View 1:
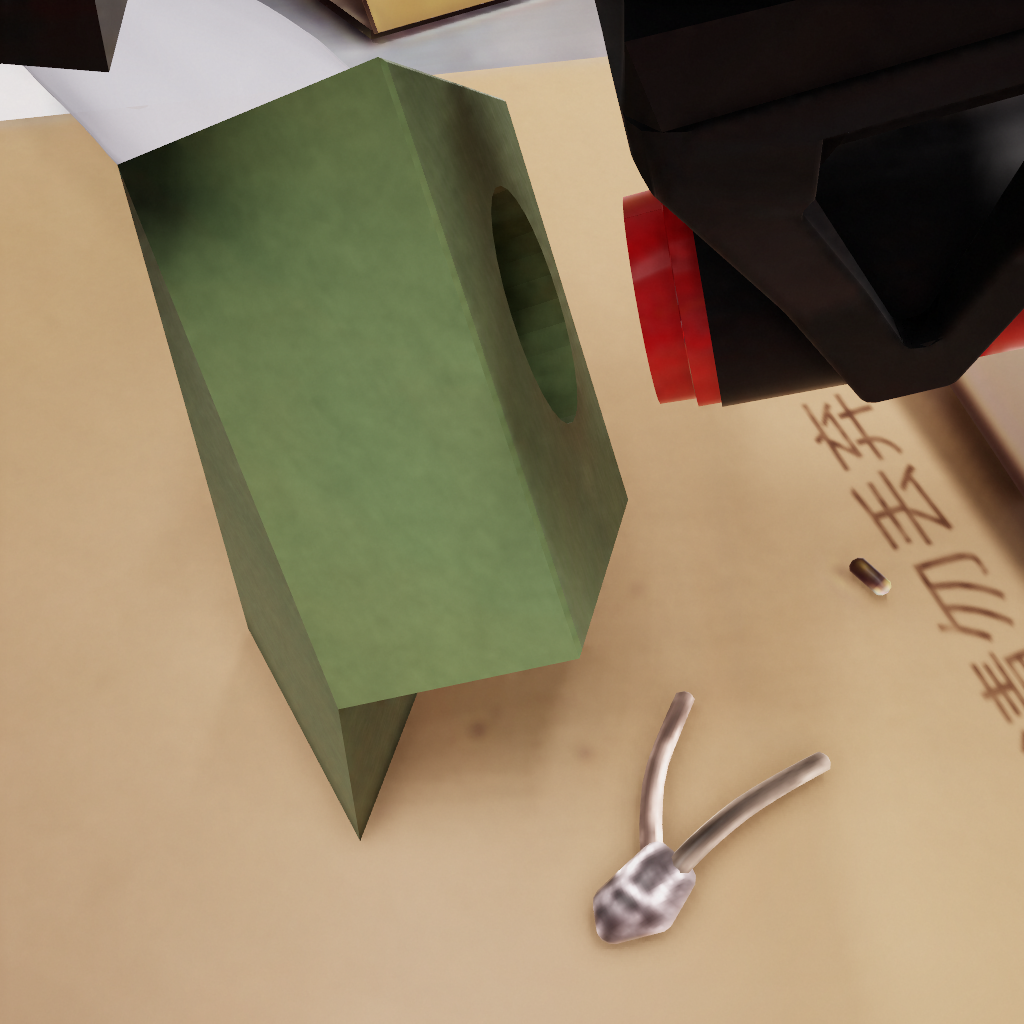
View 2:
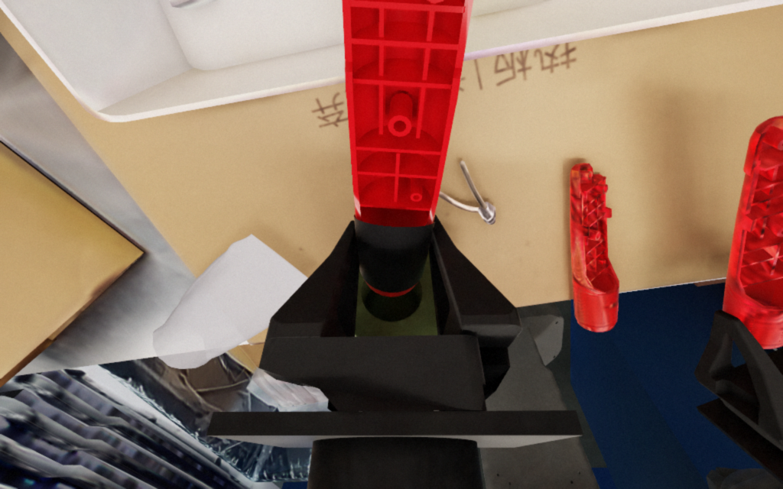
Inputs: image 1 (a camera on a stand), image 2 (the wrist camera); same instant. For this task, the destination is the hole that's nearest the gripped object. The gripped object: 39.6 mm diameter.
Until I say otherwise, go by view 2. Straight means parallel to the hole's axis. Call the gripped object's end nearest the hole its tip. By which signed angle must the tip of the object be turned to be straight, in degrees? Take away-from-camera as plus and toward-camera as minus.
+6°
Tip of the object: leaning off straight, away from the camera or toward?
Toward
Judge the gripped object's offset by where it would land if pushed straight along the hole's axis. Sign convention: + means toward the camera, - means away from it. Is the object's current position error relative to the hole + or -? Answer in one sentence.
The error is -.
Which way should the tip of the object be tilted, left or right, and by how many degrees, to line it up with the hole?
Right, 2 degrees
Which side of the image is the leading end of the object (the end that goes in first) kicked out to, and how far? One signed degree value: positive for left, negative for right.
2°
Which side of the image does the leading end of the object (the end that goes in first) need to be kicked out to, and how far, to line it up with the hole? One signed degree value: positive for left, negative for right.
-2°
